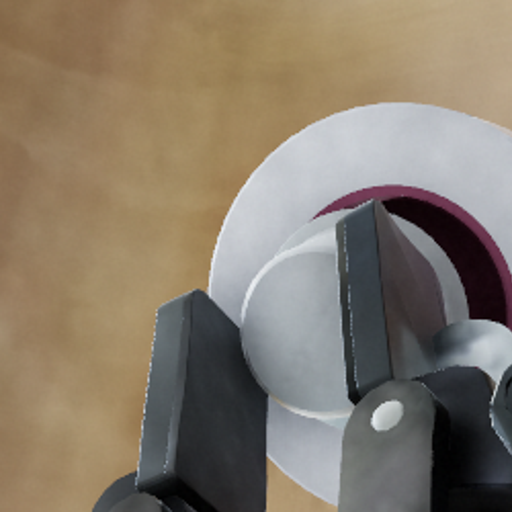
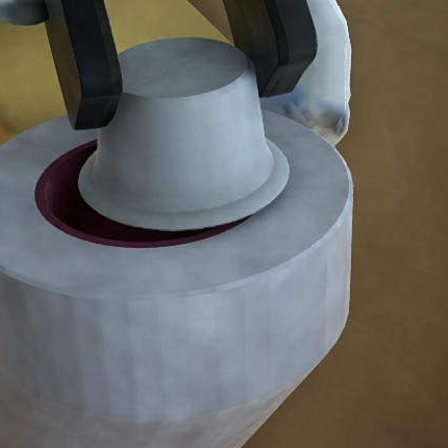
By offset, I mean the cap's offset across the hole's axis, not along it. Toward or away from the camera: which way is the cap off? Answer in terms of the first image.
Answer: Away from the camera
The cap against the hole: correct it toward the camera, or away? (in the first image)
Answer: toward the camera
